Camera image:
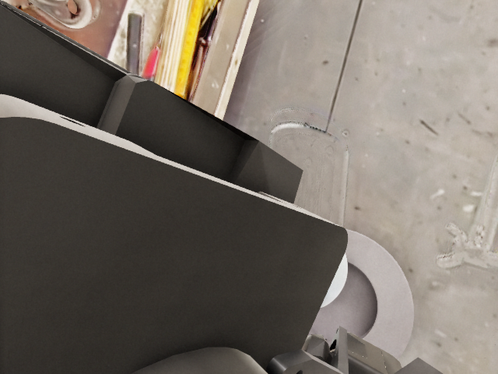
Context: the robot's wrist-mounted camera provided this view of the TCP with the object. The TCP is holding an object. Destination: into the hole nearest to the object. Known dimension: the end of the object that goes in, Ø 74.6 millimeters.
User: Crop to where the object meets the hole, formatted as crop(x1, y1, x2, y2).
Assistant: crop(200, 134, 440, 374)
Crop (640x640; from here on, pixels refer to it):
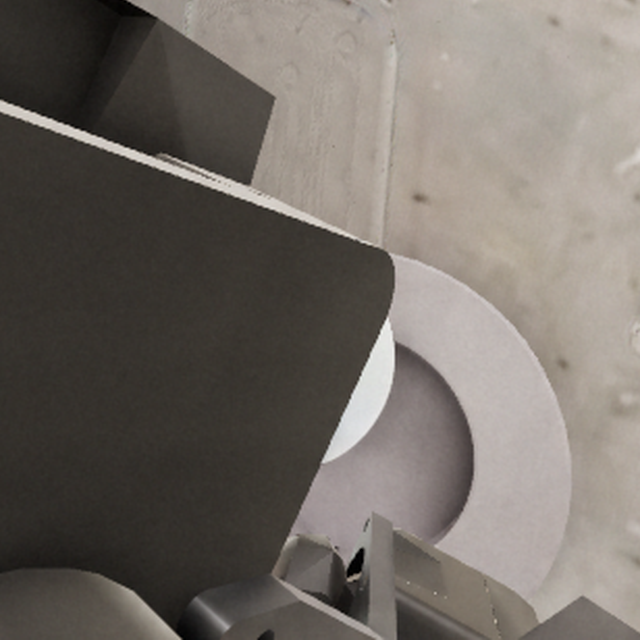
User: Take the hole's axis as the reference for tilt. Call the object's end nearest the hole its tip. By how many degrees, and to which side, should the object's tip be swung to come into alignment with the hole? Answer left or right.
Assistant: 11 degrees, left
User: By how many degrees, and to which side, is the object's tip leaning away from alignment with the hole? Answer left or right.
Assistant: 11 degrees, right
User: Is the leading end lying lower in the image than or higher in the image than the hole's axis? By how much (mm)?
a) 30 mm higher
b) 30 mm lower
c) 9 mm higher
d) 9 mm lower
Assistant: a
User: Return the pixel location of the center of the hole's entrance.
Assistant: (352, 445)
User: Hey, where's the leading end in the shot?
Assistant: (286, 352)
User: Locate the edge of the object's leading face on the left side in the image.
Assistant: (192, 352)
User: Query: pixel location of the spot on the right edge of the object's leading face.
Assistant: (395, 353)
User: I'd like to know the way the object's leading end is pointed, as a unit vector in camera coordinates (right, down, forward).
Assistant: [0.58, 0.23, 0.78]
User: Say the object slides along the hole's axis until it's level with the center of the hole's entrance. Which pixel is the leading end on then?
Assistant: (292, 352)
